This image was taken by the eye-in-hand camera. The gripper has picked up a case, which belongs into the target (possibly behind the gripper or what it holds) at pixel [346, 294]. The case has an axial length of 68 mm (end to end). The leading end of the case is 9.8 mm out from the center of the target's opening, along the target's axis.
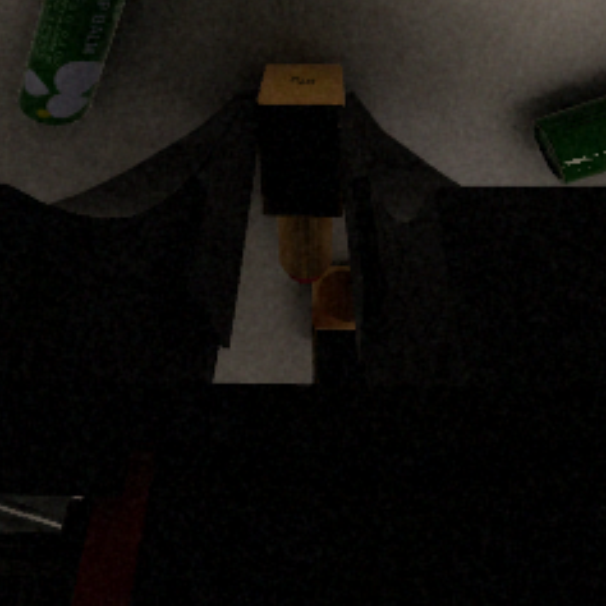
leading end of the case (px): [305, 268]
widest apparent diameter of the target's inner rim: 60 px
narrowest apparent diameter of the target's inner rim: 51 px
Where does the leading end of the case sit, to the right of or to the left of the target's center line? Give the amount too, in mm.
13.3 mm left
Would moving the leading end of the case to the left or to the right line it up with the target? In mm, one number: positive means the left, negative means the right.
-13.3
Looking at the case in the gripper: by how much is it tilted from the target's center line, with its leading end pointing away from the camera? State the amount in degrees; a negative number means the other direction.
+1
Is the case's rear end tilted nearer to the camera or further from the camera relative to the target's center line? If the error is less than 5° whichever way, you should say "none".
none
